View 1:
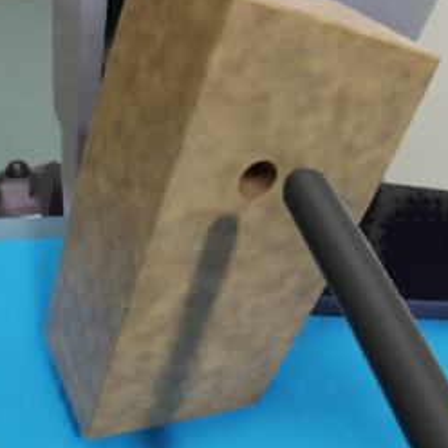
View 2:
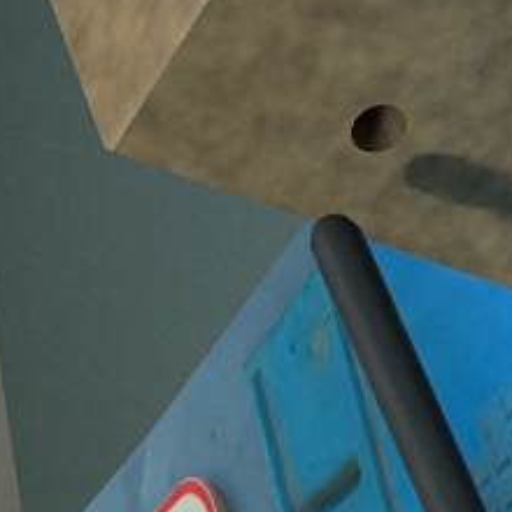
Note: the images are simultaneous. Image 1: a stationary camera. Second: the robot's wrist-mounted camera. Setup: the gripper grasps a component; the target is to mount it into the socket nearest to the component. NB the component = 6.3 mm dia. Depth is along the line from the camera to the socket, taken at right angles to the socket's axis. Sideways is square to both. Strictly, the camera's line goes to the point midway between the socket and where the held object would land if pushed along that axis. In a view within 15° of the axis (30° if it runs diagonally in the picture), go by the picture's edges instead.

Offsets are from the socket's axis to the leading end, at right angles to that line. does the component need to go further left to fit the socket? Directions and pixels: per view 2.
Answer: no
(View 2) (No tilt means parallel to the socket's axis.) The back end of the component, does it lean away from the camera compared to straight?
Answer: Yes
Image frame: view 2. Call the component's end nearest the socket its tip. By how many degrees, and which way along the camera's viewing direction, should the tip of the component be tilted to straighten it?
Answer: 12° away from the camera
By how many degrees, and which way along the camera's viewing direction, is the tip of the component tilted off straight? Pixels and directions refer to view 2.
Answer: 12° toward the camera
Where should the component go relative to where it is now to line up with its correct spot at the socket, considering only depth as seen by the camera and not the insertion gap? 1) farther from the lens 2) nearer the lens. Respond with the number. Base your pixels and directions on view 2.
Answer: 1
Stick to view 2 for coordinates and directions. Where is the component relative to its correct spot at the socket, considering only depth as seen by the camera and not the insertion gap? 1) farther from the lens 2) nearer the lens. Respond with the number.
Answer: 2
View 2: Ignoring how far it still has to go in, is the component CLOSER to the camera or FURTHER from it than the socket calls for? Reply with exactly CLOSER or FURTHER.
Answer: CLOSER
